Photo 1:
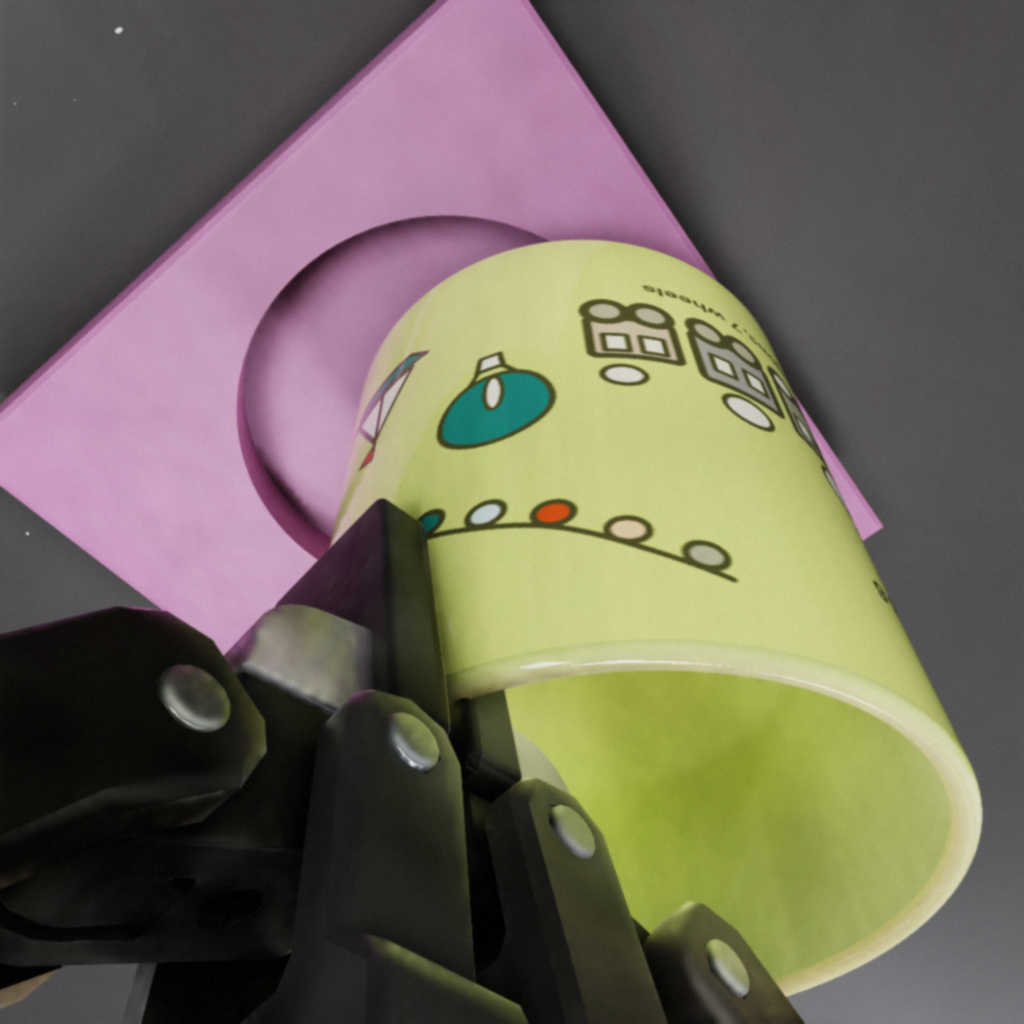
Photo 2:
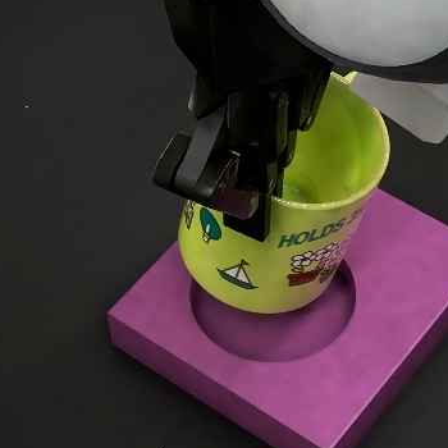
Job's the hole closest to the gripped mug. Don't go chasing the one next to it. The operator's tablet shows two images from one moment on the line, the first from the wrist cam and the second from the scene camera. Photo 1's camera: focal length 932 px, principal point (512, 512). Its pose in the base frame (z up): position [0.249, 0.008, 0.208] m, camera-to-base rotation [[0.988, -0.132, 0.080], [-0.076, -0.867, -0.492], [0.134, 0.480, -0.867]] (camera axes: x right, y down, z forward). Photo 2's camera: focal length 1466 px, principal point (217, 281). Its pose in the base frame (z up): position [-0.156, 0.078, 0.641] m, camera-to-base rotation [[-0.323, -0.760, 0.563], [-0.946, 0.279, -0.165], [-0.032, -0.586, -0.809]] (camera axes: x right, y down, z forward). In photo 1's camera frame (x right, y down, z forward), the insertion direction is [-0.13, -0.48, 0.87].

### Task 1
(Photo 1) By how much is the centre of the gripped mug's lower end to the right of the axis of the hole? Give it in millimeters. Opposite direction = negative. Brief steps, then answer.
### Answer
Leading end at (569, 434), hole at (448, 426)
Gap along the axis ≈ 10.3 mm
Pushed straight in, it lands at (560, 414)
Its miss has a component of 110.4 px to the right
Scale that way ≈ 4.77 px/mm
Offset = 110.4 / 4.77 = 23.1 mm
Final answer: 23.1
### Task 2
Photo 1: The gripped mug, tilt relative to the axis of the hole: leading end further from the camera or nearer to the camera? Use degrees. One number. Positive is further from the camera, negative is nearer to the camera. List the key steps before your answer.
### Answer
Leading end at (569, 434)
50 mm back along its center line: (590, 614)
If it were straight, that would be at (630, 566)
The difference has a component of 38.9 px further from the camera
At about 5.15 px/mm, that's 38.9 / 5.15 = 7.6 mm
Its rear end leans asin(7.6 / 50) = 9° that way, so its leading end points nearer to the camera
Final answer: -9
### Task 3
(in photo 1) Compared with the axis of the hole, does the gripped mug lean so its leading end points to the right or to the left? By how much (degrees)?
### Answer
9° right
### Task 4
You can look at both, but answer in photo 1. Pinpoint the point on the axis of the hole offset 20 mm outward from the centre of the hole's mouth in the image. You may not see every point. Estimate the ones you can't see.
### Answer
(456, 468)
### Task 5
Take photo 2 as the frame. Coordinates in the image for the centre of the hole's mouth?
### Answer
(272, 292)
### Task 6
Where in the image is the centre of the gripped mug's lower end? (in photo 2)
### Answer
(257, 245)
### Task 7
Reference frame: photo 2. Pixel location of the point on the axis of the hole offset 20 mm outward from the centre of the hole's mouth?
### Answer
(272, 269)
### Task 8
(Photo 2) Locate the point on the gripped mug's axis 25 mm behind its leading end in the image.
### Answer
(268, 217)
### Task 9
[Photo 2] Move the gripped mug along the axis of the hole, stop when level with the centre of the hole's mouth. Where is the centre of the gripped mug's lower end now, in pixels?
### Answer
(258, 257)
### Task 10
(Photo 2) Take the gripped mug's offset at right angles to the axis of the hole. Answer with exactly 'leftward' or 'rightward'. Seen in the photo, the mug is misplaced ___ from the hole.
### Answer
leftward
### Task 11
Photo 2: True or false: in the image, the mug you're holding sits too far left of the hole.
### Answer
True
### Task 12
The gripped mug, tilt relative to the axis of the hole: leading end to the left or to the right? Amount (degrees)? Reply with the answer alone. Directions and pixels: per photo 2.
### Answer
12° left
